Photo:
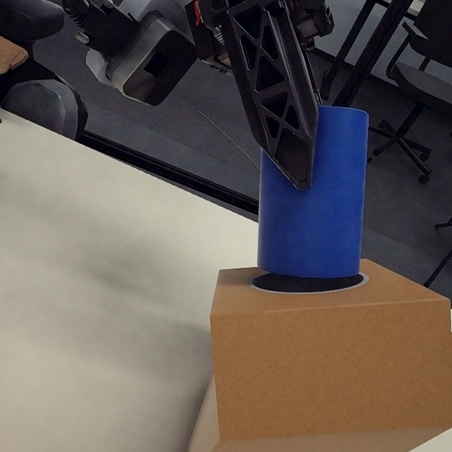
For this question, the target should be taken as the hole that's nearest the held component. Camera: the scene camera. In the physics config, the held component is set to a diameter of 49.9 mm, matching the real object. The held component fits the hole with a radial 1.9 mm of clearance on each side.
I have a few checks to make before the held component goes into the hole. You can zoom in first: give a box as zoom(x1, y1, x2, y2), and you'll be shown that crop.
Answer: zoom(160, 120, 400, 360)
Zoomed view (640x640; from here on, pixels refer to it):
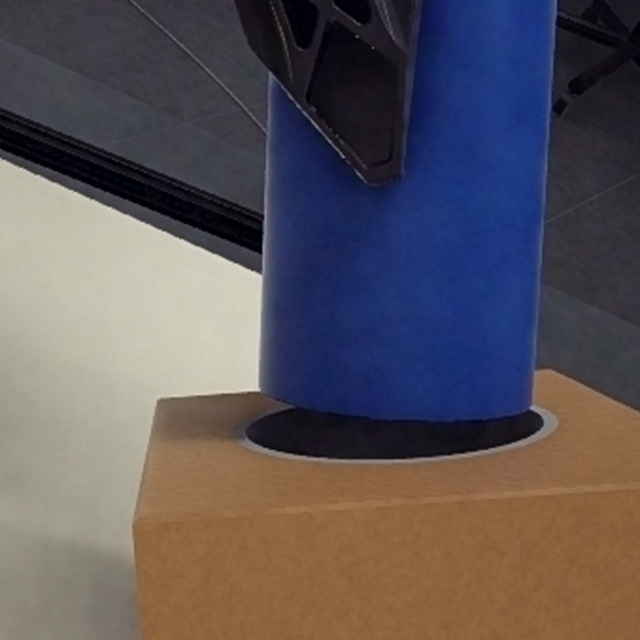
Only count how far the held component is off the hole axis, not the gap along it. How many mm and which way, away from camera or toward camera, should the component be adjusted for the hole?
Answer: 3.1 mm toward the camera.
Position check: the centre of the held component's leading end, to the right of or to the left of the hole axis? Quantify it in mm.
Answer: 0.6 mm right
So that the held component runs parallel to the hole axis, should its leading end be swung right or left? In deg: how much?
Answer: 6.3 degrees right
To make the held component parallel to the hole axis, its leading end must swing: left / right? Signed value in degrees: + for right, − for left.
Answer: 6.3
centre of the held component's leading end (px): [391, 392]
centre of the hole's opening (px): [390, 423]
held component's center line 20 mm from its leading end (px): [397, 286]
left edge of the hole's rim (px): [246, 429]
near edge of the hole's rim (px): [392, 459]
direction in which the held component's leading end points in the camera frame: [-0.03, 1.00, 0.09]
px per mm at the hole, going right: 5.5
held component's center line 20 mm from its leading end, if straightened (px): [385, 286]
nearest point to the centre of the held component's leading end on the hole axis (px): [389, 396]
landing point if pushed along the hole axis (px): [393, 419]
